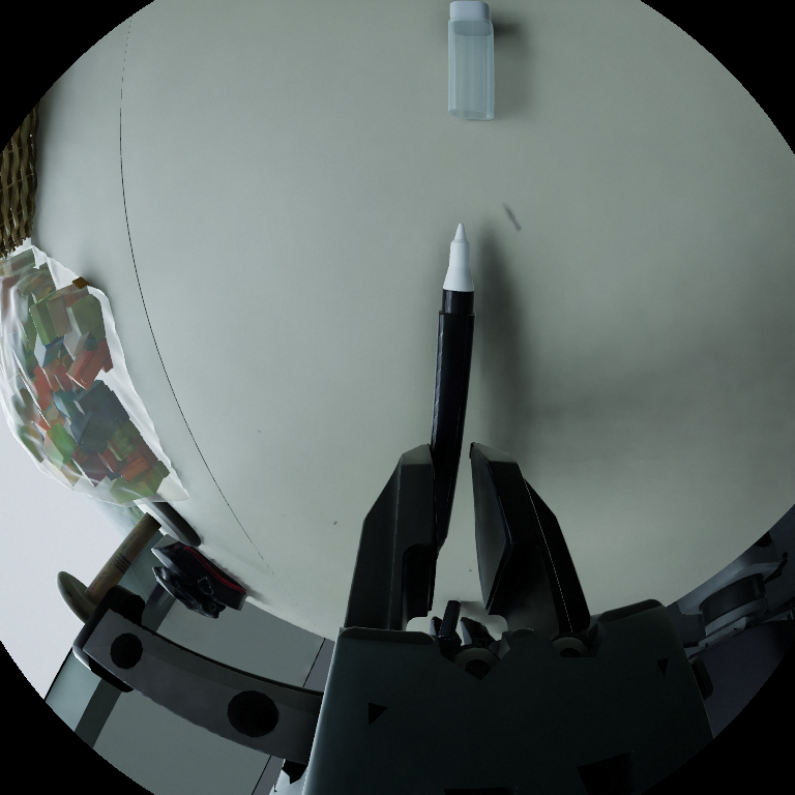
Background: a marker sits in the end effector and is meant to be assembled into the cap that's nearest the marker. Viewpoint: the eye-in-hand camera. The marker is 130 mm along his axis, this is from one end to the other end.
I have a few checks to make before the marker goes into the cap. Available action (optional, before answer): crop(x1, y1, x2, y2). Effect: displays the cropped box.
crop(260, 50, 610, 400)
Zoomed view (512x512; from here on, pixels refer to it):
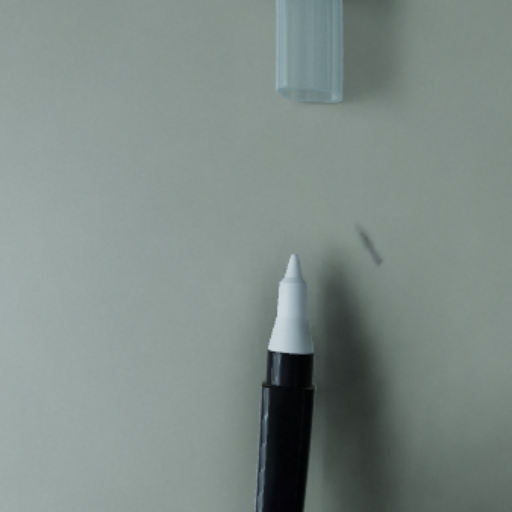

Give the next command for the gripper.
Swing the marker's rear end 11 degrees away from the camera, pivoting on its leading end. Shift the marker 1.5 mm right. Then guide it straight in.

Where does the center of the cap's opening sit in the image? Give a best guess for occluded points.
[310, 95]

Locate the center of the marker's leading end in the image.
[294, 253]

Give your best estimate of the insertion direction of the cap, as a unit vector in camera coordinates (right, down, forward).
[0.00, -0.80, -0.61]

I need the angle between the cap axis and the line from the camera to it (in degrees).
76 degrees

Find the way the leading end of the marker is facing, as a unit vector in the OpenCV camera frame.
[0.01, -0.90, -0.44]

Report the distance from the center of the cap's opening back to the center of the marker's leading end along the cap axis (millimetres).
28.7 mm

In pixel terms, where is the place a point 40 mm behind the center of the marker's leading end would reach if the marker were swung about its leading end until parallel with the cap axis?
[278, 452]

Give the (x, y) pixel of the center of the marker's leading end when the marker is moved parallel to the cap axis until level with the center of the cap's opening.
[300, 94]
